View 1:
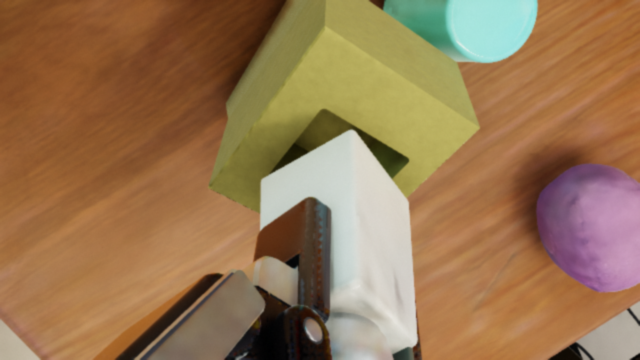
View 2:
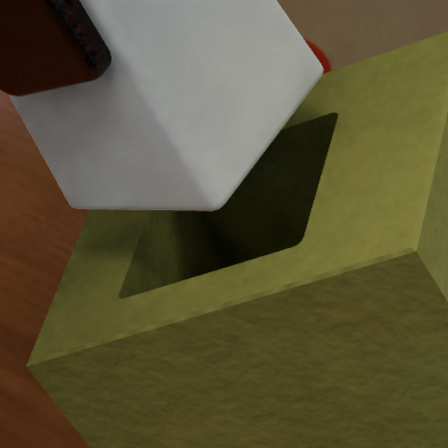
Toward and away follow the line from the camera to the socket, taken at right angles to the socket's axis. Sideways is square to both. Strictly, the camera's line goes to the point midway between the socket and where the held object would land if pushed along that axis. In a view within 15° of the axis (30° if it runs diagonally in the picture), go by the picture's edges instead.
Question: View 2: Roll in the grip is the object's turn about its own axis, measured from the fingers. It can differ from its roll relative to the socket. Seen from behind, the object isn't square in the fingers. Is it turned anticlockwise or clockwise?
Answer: clockwise
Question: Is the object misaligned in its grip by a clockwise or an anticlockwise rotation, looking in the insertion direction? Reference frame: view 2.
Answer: Clockwise
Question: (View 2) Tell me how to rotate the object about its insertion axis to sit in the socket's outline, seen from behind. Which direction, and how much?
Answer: Counterclockwise, 21.7 degrees
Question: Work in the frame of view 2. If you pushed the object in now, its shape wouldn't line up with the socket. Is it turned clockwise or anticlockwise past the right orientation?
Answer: It's turned clockwise past it.
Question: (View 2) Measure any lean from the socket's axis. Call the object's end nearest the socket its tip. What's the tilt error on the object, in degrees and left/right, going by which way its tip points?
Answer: 1.7° left
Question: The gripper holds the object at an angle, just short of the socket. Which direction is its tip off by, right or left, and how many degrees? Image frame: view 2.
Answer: Left, 1.7 degrees
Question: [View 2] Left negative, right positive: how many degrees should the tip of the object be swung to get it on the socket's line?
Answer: 1.7°
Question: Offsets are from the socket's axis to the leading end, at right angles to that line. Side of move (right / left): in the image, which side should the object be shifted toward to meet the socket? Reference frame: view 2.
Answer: Left
